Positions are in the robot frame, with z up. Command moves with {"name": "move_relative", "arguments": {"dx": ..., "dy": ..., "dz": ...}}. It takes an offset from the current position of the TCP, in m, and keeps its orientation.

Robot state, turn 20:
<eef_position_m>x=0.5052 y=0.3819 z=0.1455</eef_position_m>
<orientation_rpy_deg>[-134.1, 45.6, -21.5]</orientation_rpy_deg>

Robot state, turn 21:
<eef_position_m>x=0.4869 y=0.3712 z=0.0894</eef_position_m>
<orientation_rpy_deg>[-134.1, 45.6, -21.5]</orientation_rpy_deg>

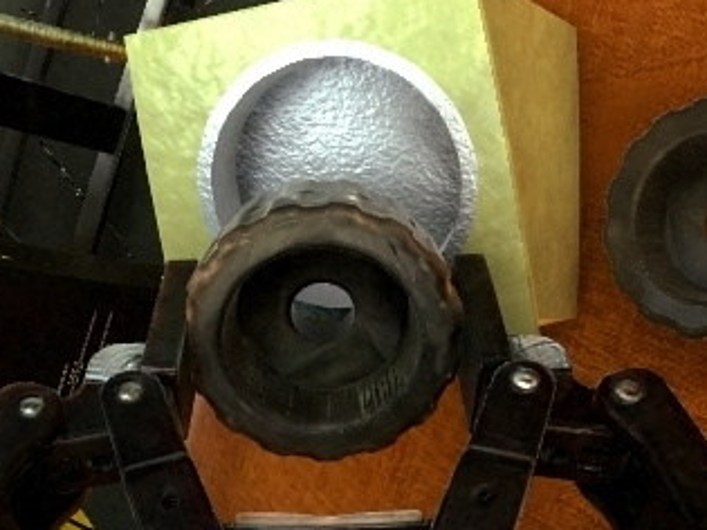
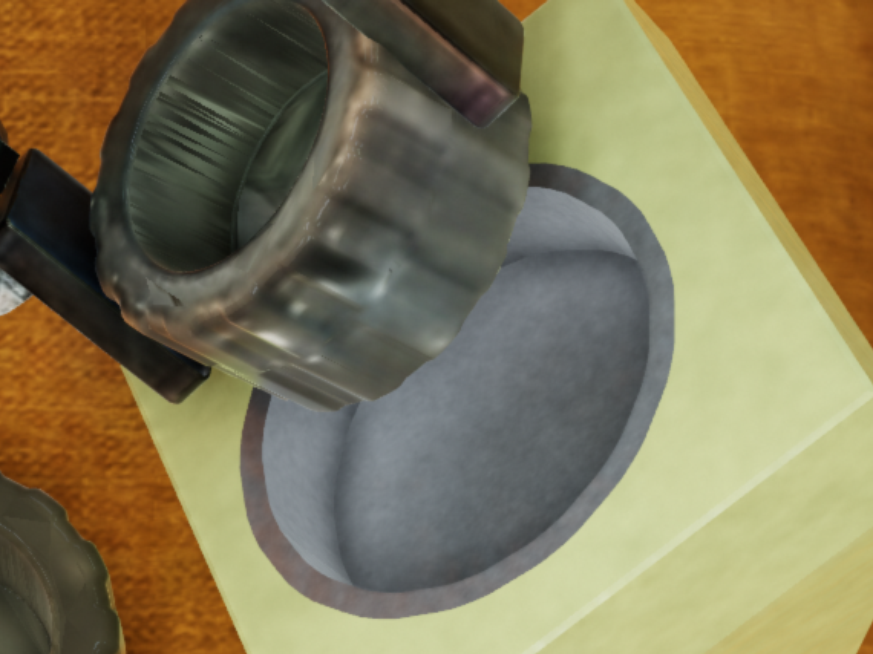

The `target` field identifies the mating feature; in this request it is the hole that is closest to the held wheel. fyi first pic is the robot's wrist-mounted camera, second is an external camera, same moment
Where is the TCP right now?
x=0.4869 y=0.3712 z=0.0894

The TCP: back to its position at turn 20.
{"name": "move_relative", "arguments": {"dx": 0.0183, "dy": 0.0107, "dz": 0.0561}}
